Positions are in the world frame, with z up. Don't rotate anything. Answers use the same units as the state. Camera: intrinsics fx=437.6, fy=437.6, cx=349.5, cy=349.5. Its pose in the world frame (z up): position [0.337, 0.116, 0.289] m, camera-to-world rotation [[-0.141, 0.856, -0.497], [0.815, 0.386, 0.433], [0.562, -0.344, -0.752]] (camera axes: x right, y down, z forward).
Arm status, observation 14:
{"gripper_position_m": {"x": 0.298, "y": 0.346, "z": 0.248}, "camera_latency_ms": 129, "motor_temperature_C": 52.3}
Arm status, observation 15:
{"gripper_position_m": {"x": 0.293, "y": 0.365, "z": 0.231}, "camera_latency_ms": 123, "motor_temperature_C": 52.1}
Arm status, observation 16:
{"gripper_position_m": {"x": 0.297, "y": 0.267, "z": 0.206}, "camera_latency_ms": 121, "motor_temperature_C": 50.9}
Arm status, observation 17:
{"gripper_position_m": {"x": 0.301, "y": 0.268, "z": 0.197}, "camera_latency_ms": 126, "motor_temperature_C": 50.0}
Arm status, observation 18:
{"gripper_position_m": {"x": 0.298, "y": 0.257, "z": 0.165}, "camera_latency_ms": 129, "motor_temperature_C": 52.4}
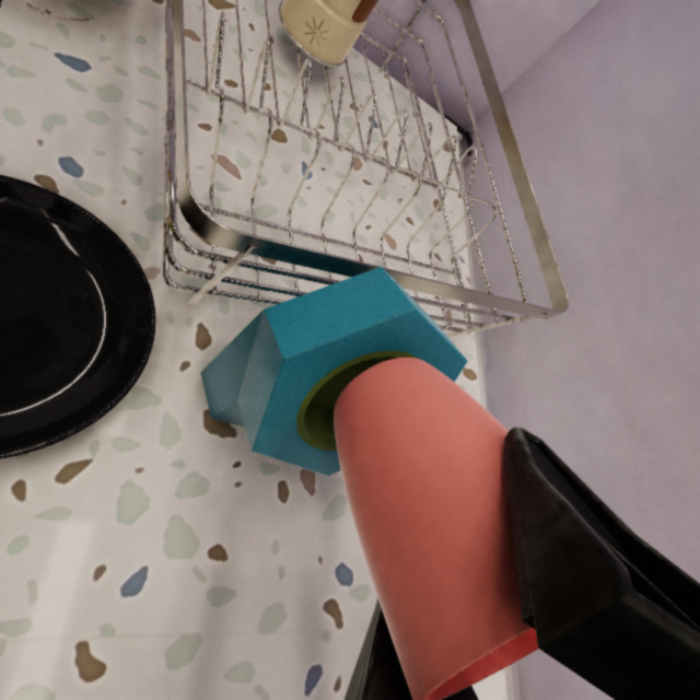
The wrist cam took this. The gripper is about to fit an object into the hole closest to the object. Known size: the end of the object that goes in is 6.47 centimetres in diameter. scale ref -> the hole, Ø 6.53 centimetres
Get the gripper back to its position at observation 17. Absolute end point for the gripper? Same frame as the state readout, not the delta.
{"x": 0.301, "y": 0.268, "z": 0.197}
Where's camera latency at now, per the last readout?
129 ms
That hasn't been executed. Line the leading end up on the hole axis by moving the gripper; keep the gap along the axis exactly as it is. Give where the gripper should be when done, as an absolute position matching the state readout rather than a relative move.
{"x": 0.305, "y": 0.264, "z": 0.150}
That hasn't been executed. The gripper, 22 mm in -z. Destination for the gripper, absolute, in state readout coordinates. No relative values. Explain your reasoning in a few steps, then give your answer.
Now at {"x": 0.298, "y": 0.257, "z": 0.165}
Move by {"x": 0.000, "y": 0.000, "z": -0.022}
x: 0.298 + 0.000 = 0.298
y: 0.257 + 0.000 = 0.257
z: 0.165 - 0.022 = 0.143
Answer: {"x": 0.298, "y": 0.257, "z": 0.143}
